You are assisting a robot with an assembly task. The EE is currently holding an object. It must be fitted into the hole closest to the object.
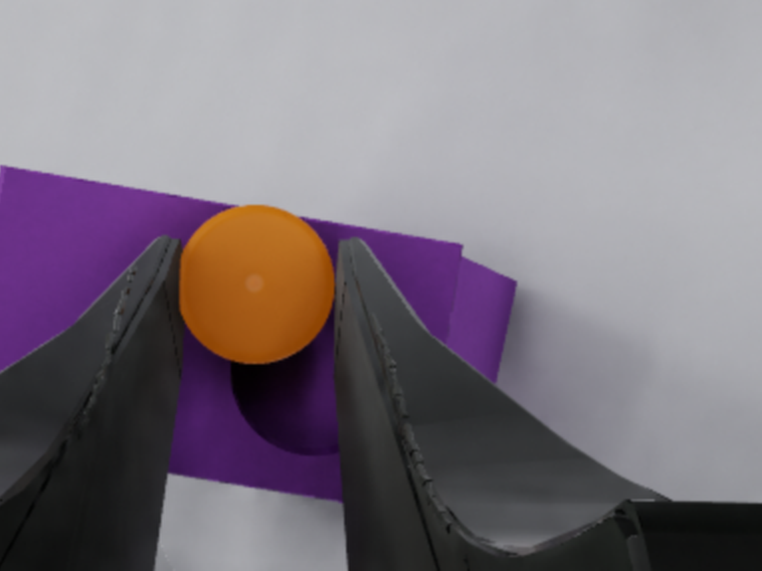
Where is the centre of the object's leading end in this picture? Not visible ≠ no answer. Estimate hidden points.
(258, 286)
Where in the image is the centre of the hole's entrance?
(314, 370)
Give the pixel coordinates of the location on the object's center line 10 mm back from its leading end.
(254, 283)
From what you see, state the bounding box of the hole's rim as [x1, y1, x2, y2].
[230, 285, 398, 455]
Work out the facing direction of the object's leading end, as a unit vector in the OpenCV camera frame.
[0.02, 0.12, 0.99]
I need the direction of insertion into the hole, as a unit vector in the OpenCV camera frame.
[-0.03, 0.07, 1.00]
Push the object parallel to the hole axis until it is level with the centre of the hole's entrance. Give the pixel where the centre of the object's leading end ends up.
(258, 286)
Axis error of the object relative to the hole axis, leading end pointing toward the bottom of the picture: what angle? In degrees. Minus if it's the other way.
3
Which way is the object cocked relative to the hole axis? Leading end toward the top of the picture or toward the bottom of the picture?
down
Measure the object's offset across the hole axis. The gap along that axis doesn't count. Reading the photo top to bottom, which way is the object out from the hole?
Toward the top
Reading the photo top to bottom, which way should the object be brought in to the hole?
Toward the bottom
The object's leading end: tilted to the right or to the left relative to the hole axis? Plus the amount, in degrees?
right, 3°
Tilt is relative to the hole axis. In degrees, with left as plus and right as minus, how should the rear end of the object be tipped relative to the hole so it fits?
-3°
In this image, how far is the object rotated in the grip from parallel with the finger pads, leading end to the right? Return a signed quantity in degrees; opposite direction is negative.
1
